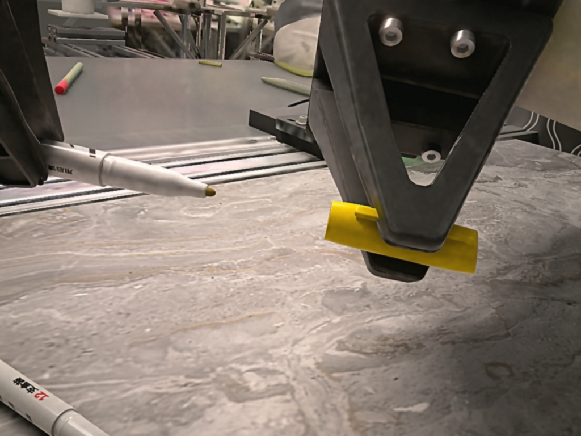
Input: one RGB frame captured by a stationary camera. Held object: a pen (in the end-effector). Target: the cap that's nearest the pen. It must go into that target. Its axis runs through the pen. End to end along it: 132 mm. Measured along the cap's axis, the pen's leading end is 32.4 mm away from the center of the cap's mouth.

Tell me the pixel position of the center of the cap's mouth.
[328, 220]
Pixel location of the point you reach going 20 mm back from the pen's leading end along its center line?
[148, 178]
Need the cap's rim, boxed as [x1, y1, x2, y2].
[324, 203, 331, 237]
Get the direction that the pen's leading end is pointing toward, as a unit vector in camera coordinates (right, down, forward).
[0.97, 0.21, -0.08]
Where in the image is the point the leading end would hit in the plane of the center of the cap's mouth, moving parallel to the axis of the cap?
[328, 218]
